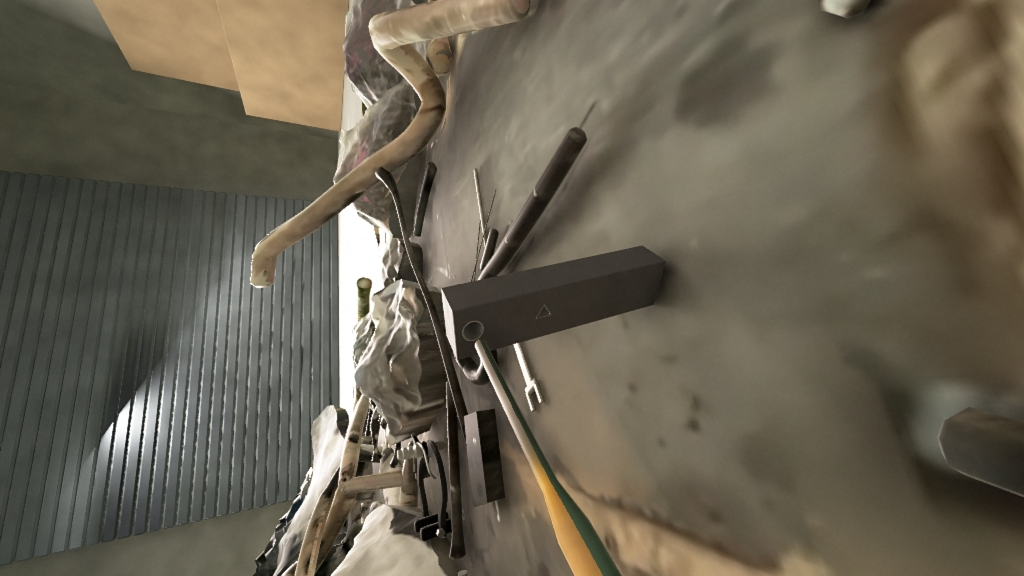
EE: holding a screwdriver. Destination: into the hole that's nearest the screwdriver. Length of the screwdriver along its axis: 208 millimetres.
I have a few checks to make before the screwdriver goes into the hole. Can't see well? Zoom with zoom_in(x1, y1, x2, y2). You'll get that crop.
zoom_in(420, 290, 530, 400)
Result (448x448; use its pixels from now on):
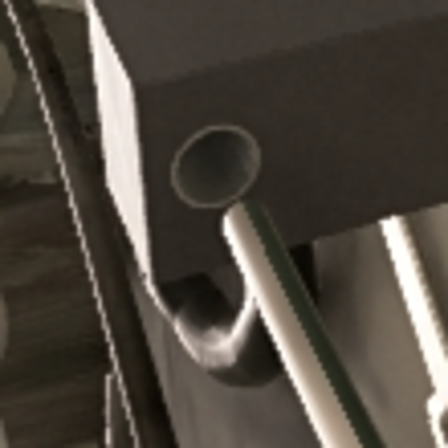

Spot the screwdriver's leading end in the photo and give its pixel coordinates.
(243, 217)

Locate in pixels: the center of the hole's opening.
(216, 167)

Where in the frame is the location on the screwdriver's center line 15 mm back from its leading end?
(306, 337)

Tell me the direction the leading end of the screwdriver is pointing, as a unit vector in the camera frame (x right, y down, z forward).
[-0.40, -0.51, 0.76]

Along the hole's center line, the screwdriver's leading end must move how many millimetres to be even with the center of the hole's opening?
12 mm

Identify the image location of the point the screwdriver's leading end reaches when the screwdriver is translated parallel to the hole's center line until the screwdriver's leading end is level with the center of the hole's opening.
(201, 135)

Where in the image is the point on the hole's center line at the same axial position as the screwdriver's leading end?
(258, 249)

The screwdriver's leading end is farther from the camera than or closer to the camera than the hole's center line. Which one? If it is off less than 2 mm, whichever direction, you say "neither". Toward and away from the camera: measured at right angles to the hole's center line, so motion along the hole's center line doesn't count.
closer

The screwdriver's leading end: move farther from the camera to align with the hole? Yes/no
yes
